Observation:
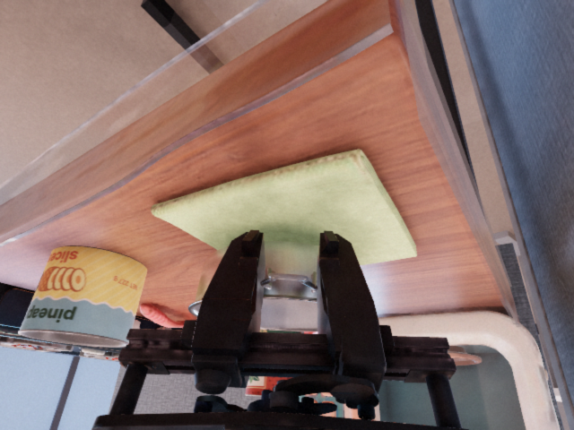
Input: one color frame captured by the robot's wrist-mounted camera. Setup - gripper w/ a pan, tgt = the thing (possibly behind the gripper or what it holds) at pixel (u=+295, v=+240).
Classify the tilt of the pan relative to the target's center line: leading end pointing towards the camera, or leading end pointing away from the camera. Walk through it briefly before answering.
If it were straight, the pan would be seen about 70° from end-on
It's seen about 72° from end-on
Its tail end leans 72 - 70 = 2° away from the camera, so its leading end points towards the camera
So: towards
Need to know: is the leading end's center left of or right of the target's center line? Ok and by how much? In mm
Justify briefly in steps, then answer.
Leading end at x=283, y=267, target at x=295, y=240
Gap along the axis ≈ 6.6 mm
Pushed straight on, it lands at x=284, y=256
Its miss has a component of 10.3 px left
Scale that way ≈ 1.77 px/mm
Offset = 10.3 / 1.77 = 5.8 mm
So: left, 5.8 mm
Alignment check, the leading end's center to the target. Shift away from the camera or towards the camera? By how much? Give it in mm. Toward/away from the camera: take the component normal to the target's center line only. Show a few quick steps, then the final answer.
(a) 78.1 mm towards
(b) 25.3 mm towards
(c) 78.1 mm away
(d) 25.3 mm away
Leading end at x=283, y=267, target at x=295, y=240
Gap along the axis ≈ 6.6 mm
Pushed straight on, it lands at x=284, y=256
Its miss has a component of 17.2 px away from the camera
Scale that way ≈ 0.68 px/mm
Offset = 17.2 / 0.68 = 25.3 mm
So: b
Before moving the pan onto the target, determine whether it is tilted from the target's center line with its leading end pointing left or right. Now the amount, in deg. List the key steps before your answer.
Leading end at x=283, y=267
30 mm back along its center line: x=280, y=319
If it were straight, that would be at x=280, y=319
The difference has a component of 0.6 px right
At about 1.82 px/mm, that's 0.6 / 1.82 = 0.3 mm
Its tail end leans asin(0.3 / 30) = 1° that way, so its leading end points left
So: left, 1°
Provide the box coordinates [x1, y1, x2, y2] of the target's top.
[148, 159, 420, 279]
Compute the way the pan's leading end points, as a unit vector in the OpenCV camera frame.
[0.05, -0.89, 0.44]
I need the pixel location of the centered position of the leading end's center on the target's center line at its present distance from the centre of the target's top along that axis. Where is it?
x=294, y=251
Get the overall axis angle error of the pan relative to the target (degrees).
2°
